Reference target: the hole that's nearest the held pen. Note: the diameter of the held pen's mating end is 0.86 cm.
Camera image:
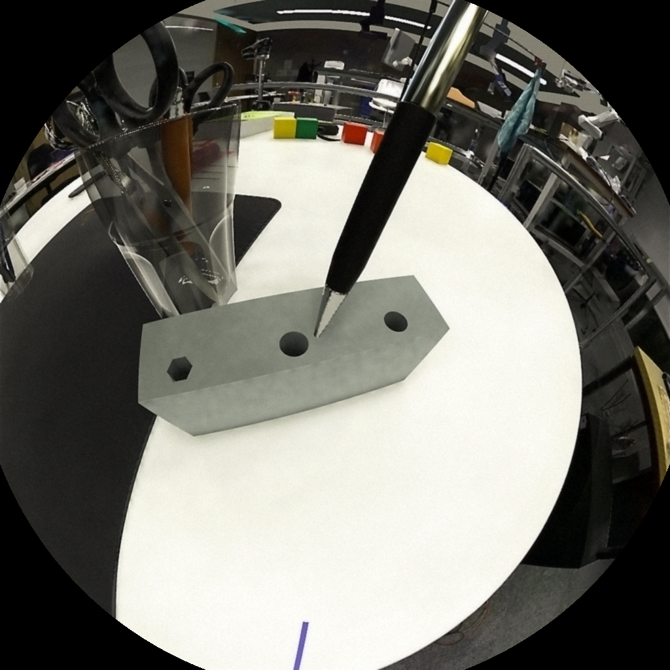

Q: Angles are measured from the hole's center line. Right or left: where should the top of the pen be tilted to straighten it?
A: left
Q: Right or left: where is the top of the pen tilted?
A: right
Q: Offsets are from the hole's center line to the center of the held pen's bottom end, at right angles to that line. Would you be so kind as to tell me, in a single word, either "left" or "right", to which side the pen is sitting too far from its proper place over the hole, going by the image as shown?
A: right
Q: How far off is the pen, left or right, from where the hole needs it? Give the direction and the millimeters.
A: 7.3 mm right
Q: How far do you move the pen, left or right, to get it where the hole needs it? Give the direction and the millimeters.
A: 7.3 mm left
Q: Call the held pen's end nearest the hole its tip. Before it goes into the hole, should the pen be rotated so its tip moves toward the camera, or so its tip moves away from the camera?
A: It should be rotated so its tip moves away from the camera.
